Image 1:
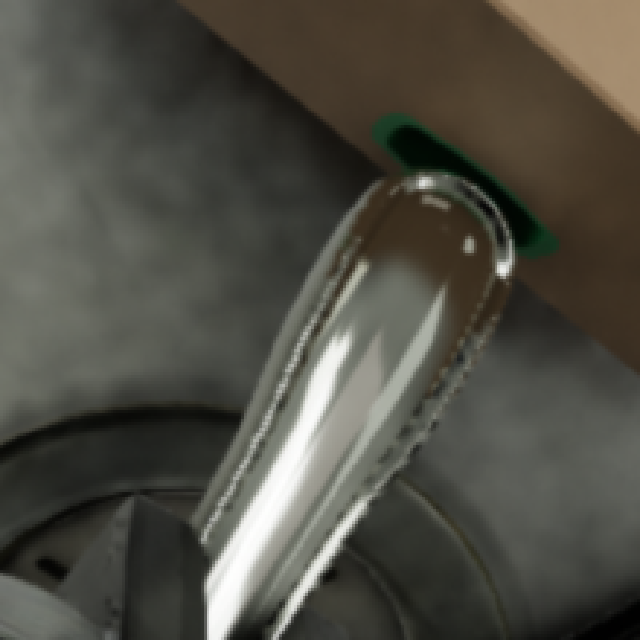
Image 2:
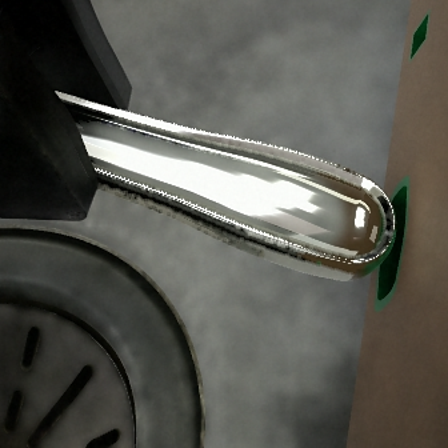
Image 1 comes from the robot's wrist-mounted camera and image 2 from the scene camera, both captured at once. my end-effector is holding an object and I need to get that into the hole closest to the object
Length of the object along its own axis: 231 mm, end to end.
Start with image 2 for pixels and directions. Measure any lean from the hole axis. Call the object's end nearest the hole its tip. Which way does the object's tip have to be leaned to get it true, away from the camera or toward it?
Toward
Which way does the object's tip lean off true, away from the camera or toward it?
Away
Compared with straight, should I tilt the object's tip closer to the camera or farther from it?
Closer to the camera.
